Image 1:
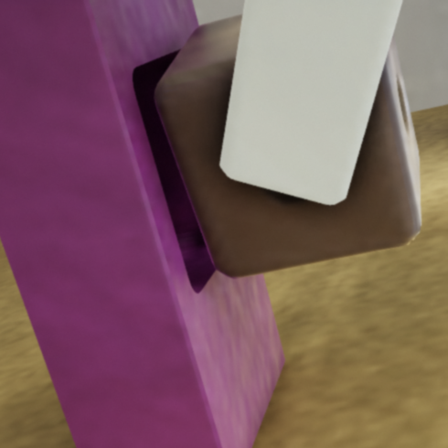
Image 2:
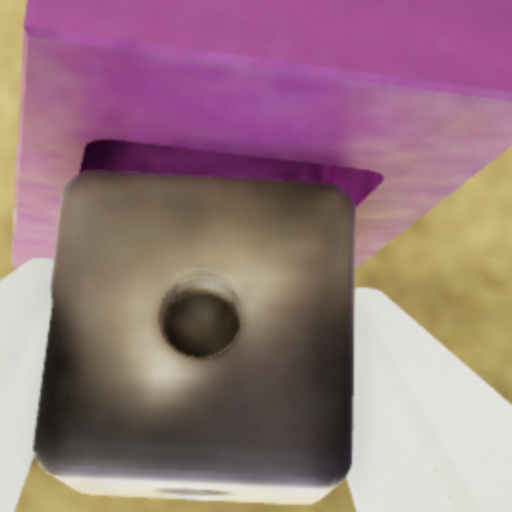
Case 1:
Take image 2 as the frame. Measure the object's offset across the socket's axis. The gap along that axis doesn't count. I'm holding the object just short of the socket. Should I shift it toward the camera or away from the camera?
I should shift it away from the camera.
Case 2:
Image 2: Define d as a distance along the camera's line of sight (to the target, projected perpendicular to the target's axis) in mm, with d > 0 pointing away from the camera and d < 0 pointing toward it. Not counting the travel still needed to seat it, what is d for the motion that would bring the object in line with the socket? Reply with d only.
1.9
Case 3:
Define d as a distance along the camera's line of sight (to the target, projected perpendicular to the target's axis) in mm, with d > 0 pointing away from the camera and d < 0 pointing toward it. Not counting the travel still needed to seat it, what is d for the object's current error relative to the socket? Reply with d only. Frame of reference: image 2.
-1.9
